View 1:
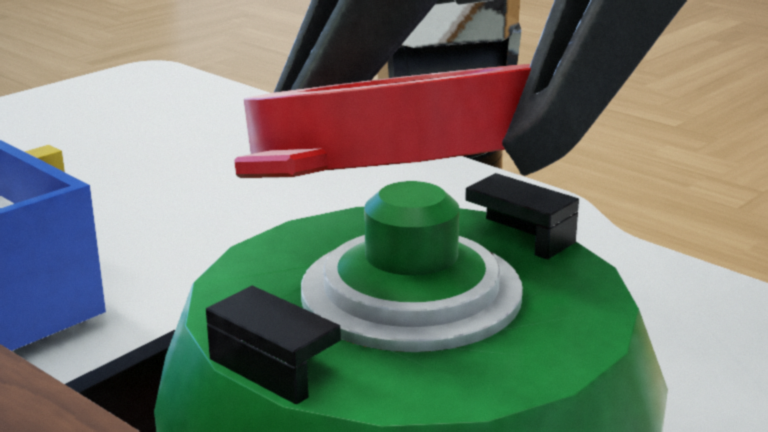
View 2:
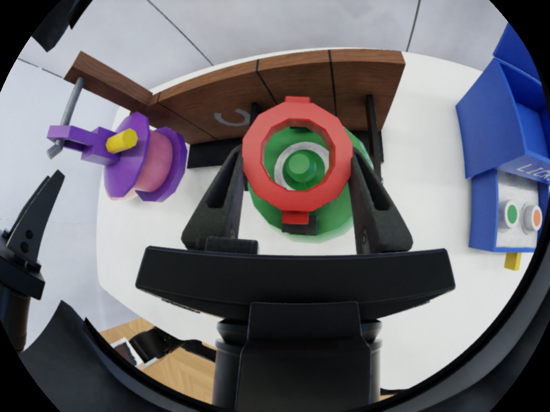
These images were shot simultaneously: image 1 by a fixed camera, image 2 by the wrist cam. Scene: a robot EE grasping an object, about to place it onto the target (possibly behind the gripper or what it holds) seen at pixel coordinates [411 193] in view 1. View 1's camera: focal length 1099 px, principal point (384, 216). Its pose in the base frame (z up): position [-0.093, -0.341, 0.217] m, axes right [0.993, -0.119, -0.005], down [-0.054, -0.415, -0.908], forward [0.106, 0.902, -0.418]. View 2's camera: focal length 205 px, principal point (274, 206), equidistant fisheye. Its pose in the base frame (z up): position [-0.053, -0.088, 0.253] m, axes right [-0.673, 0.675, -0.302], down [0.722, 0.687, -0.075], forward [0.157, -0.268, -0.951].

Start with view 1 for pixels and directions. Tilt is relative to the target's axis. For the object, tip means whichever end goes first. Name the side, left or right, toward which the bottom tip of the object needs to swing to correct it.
left

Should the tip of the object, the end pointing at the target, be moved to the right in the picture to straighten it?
No

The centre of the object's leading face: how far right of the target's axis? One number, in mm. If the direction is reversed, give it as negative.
-0.8

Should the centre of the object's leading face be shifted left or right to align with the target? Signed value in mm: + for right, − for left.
0.8

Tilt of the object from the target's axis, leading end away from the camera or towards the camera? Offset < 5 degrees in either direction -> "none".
towards

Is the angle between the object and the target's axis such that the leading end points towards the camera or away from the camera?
towards
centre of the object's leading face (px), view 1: (407, 148)
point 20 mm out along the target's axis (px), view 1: (412, 103)
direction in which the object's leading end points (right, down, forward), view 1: [0.11, 0.98, 0.14]
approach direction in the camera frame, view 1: [0.00, 0.91, 0.42]
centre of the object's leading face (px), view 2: (296, 158)
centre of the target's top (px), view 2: (299, 163)
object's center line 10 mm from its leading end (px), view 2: (297, 155)
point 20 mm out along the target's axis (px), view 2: (292, 154)
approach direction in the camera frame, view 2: [0.30, 0.07, 0.95]
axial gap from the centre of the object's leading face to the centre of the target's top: 10.3 mm
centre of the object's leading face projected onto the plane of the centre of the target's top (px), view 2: (299, 162)
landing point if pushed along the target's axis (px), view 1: (407, 194)

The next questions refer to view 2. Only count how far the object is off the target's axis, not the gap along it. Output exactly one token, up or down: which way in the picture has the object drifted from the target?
up

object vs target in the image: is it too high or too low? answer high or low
high

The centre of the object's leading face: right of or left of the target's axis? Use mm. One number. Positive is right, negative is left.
0.5
